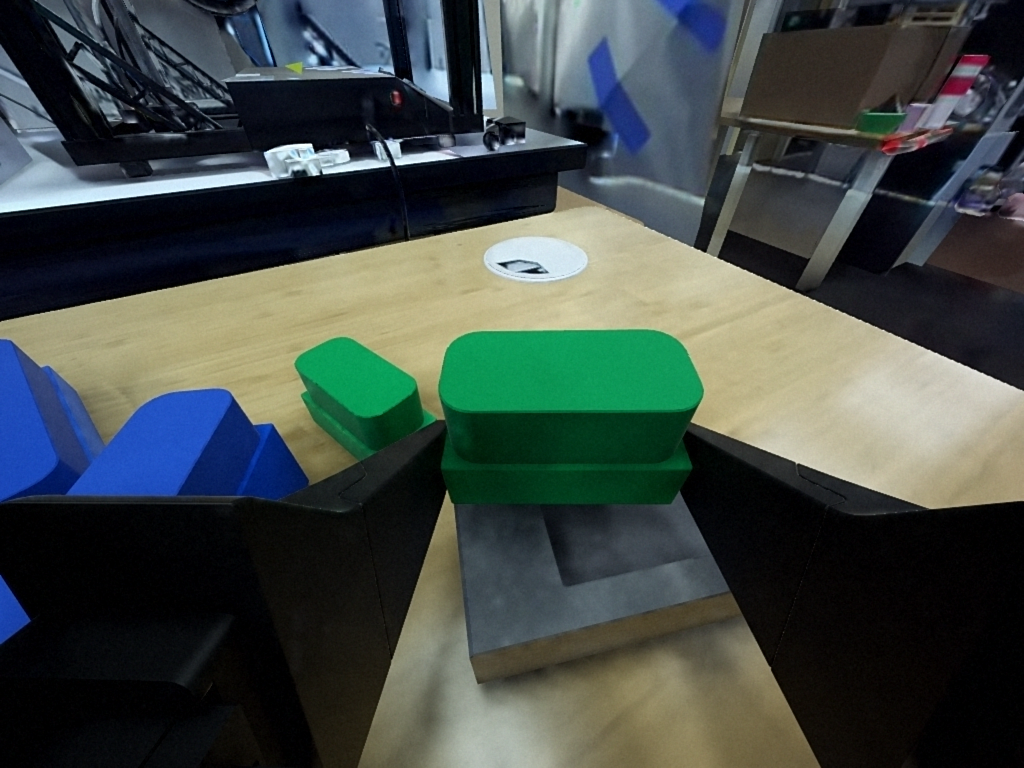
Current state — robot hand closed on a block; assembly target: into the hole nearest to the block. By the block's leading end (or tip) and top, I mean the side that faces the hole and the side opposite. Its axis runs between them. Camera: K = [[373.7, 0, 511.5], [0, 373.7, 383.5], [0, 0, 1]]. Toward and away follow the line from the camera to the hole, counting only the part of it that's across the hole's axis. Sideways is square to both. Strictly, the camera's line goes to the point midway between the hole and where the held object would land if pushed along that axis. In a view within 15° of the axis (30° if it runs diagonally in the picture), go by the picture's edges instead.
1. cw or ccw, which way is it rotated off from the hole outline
cw
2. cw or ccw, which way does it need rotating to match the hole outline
ccw
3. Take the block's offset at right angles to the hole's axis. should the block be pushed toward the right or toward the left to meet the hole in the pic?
toward the right
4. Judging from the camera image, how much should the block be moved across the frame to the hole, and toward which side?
29.9 mm toward the right
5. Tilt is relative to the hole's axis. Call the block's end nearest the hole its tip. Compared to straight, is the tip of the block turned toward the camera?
No
